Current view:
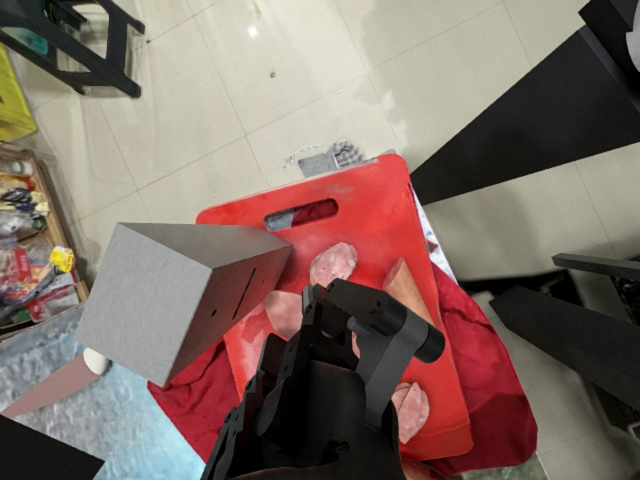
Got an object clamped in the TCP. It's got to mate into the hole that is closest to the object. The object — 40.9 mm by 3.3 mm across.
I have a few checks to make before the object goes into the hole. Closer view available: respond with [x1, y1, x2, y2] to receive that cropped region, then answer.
[210, 220, 330, 340]
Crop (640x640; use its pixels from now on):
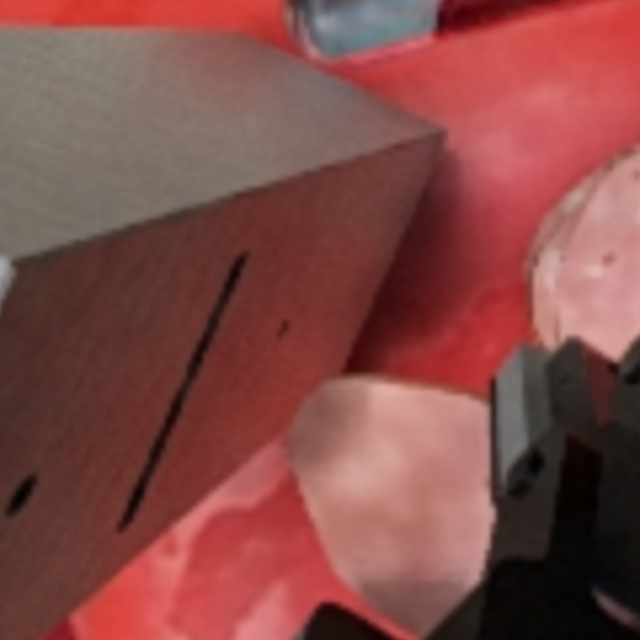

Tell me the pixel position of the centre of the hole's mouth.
(182, 393)

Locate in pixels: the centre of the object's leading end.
(298, 407)

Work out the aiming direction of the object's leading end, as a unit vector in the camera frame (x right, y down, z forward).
[-0.82, -0.56, 0.15]

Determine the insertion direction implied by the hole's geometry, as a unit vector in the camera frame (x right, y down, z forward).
[-0.90, -0.42, 0.08]

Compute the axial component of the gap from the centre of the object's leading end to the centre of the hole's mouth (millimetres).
15.1 mm

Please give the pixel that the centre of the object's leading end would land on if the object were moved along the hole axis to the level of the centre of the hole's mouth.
(201, 360)

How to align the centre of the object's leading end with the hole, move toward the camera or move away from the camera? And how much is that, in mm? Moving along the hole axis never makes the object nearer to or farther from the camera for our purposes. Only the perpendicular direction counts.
Unclear from this view: probably between 10.0 mm toward and 3.0 mm away. A closer look or another angle would help.

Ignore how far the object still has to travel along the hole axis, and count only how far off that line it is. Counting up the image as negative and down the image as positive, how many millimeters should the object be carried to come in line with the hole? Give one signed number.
+5.1 mm

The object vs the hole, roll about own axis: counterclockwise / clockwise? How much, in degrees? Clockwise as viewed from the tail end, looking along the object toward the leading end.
counterclockwise, 19 degrees

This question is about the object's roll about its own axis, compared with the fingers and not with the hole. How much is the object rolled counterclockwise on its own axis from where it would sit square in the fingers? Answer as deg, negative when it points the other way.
19

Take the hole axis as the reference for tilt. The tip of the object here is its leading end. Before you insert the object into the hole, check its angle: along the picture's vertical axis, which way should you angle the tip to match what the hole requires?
Down
